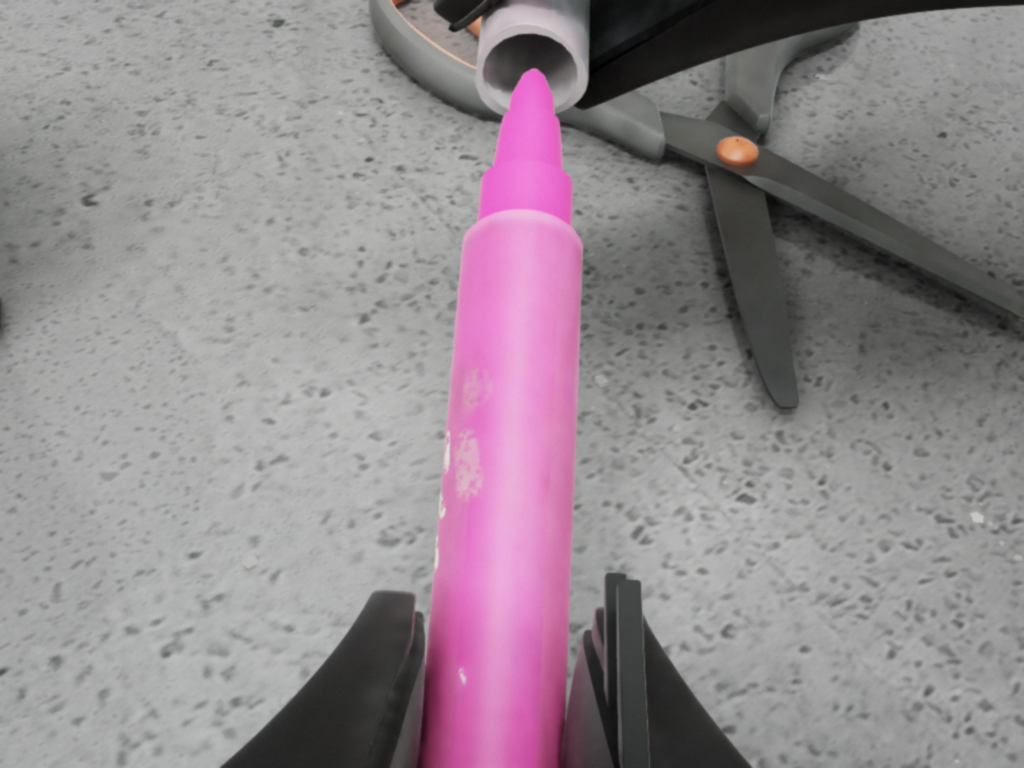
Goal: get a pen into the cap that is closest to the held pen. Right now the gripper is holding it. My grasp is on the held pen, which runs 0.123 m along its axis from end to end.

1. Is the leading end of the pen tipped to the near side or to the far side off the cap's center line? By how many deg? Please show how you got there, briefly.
If it were straight, the pen would be seen about 35° from end-on
It's seen about 54° from end-on
Its rear end leans 54 - 35 = 19° to the far side, so its leading end points to the near side
Answer: 19 deg to the near side
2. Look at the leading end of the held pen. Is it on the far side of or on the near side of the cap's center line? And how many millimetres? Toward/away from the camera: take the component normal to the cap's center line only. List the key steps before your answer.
Leading end at [534, 71], cap at [530, 74]
Gap along the axis ≈ 0.5 mm
Pushed straight in, it lands at [534, 69]
Its miss has a component of 6.0 px to the near side
Scale that way ≈ 6.46 px/mm
Offset = 6.0 / 6.46 = 0.9 mm
Answer: 0.9 mm to the near side
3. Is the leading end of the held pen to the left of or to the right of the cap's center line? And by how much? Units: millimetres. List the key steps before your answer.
Leading end at [534, 71], cap at [530, 74]
Gap along the axis ≈ 0.5 mm
Pushed straight in, it lands at [534, 69]
Its miss has a component of 3.7 px right
Scale that way ≈ 7.59 px/mm
Offset = 3.7 / 7.59 = 0.5 mm
Answer: 0.5 mm right
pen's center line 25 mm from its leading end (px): [523, 239]
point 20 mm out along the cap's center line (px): [523, 172]
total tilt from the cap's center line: 19 deg
